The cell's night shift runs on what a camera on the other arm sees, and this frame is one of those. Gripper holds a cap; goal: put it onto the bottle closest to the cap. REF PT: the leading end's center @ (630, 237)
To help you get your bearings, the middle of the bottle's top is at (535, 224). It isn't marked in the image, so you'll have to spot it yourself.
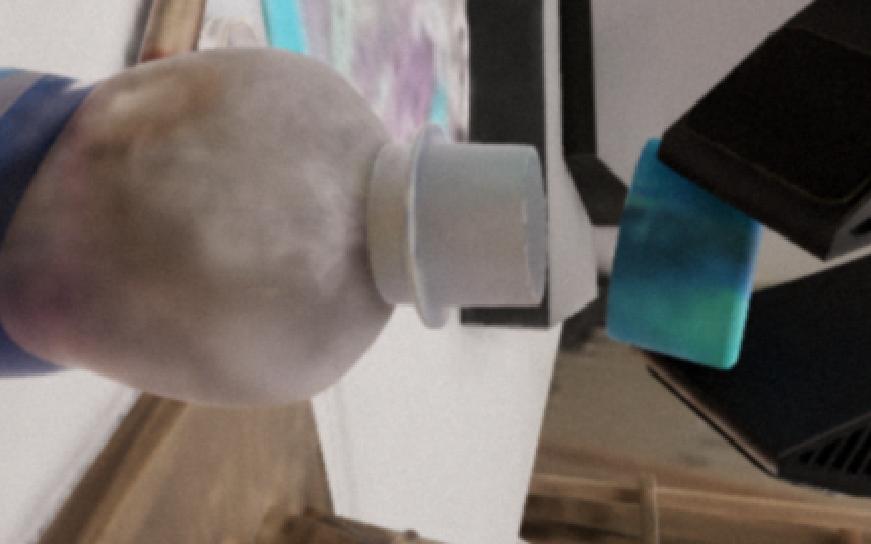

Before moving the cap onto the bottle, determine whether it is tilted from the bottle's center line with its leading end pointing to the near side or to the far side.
far side
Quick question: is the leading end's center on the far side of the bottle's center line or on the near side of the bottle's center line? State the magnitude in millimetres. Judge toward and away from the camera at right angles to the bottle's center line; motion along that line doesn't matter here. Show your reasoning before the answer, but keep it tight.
Leading end at (630, 237), bottle at (535, 224)
Gap along the axis ≈ 13.8 mm
Pushed straight on, it lands at (536, 235)
Its miss has a component of 0.7 px to the far side
Scale that way ≈ 0.94 px/mm
Offset = 0.7 / 0.94 = 0.7 mm
Answer: 0.7 mm to the far side
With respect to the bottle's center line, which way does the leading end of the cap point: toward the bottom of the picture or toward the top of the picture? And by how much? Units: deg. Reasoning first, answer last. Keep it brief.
Leading end at (630, 237)
10 mm back along its center line: (701, 254)
If it were straight, that would be at (702, 238)
The difference has a component of 16.4 px toward the bottom of the picture
At about 6.93 px/mm, that's 16.4 / 6.93 = 2.4 mm
Its tail end leans asin(2.4 / 10) = 14° that way, so its leading end points toward the top of the picture
Answer: 14° up
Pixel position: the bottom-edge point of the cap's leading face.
(609, 337)
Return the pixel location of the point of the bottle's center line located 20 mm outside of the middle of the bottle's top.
(674, 225)
